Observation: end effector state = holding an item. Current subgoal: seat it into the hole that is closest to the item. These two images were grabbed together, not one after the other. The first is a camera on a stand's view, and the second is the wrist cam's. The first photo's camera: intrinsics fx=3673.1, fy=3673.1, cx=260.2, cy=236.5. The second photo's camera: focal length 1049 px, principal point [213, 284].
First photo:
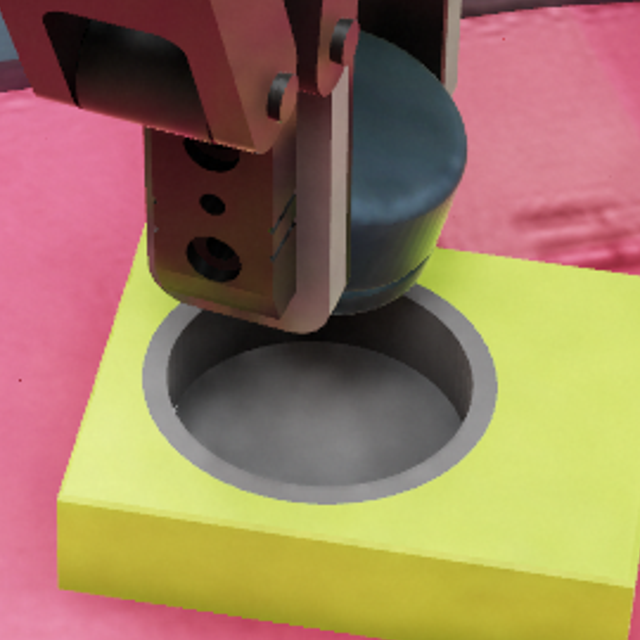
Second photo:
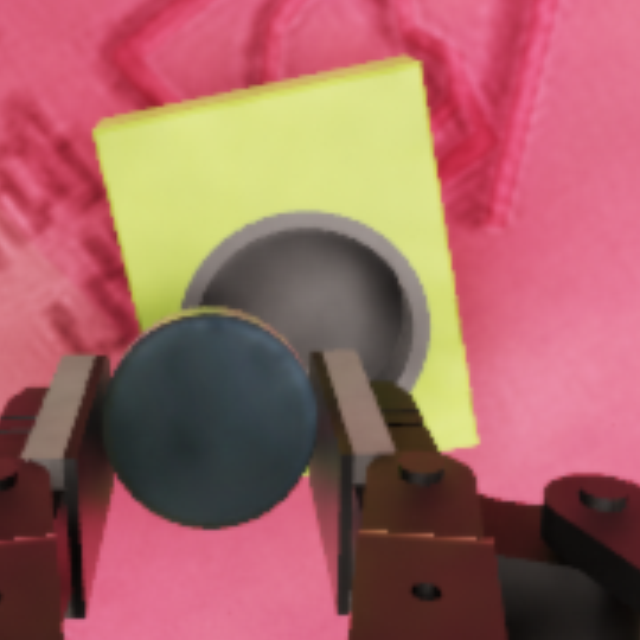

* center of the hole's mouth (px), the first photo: [319, 378]
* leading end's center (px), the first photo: [301, 213]
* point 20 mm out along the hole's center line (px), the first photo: [326, 248]
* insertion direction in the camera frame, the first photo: [-0.03, 0.75, 0.66]
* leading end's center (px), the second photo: [210, 407]
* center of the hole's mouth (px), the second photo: [304, 334]
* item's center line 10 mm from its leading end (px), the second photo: [210, 416]
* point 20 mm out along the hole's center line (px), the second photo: [313, 378]
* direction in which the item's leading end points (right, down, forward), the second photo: [0.00, -0.01, 1.00]
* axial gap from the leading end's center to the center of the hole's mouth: 10.3 mm
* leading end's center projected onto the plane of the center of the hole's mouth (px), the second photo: [211, 383]
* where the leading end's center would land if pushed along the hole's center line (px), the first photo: [298, 278]

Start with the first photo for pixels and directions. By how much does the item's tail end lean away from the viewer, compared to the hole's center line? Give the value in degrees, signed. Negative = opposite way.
-6

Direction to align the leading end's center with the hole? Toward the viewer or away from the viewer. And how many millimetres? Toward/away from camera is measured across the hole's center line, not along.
17.2 mm toward

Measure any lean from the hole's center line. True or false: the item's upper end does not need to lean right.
true

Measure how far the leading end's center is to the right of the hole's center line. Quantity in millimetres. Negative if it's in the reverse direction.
-3.1

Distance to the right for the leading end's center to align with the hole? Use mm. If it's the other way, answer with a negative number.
3.1
